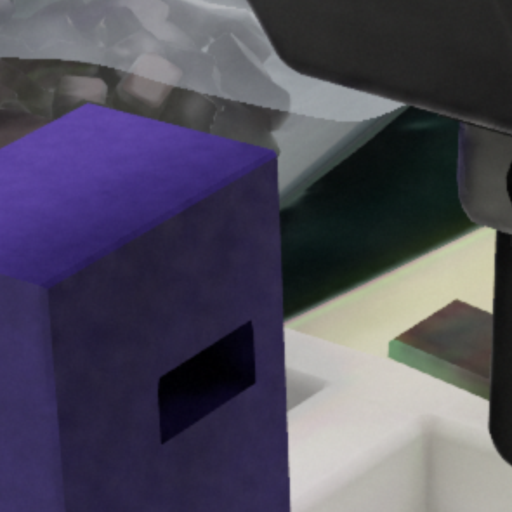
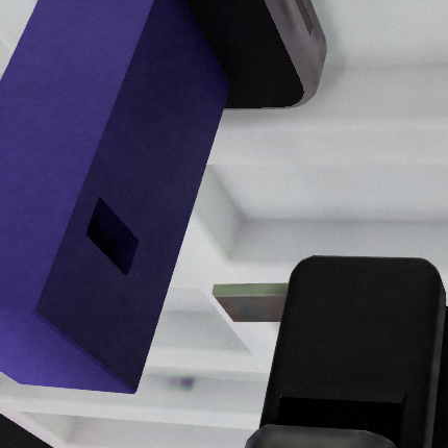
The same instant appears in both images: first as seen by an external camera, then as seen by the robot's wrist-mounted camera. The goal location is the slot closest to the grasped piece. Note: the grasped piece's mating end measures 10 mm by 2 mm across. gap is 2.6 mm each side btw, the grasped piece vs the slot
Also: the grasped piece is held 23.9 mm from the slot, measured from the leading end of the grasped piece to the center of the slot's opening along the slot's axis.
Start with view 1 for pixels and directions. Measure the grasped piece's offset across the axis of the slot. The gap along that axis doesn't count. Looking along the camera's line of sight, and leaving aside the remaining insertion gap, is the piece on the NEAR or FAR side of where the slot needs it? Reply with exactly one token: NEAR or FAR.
NEAR
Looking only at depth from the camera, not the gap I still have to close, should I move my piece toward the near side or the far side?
Toward the far side.
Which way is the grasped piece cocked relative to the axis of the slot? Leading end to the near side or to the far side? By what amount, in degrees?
Near side, 1 deg
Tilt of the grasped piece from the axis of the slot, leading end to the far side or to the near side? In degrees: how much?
Near side, 1 deg
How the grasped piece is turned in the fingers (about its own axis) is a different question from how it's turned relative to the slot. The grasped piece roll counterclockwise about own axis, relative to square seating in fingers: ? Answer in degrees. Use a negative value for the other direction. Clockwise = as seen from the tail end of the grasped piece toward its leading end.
1
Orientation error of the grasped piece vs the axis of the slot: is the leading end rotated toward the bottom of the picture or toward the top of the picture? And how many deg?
Up, 6 deg
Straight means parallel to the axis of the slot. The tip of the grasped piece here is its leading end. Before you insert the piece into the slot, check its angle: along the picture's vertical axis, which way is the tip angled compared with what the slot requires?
Up
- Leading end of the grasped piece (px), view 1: (421, 326)
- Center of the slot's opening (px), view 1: (207, 381)
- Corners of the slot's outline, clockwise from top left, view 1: (157, 379), (253, 318), (255, 382), (161, 445)
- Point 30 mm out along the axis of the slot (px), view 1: (468, 464)
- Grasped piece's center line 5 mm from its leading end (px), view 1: (466, 345)
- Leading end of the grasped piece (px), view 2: (223, 303)
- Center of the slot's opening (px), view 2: (113, 237)
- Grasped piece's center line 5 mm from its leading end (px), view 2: (254, 303)
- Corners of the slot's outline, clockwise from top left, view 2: (99, 195), (139, 240), (127, 277), (85, 234)
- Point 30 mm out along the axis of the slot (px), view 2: (280, 244)
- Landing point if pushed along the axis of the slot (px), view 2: (86, 295)
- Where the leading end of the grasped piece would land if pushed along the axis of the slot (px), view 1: (213, 266)
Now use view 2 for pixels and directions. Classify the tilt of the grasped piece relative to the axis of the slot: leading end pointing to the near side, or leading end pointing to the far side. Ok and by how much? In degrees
Near side, 4 deg
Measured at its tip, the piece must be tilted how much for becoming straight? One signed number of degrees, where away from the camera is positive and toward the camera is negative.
+4°
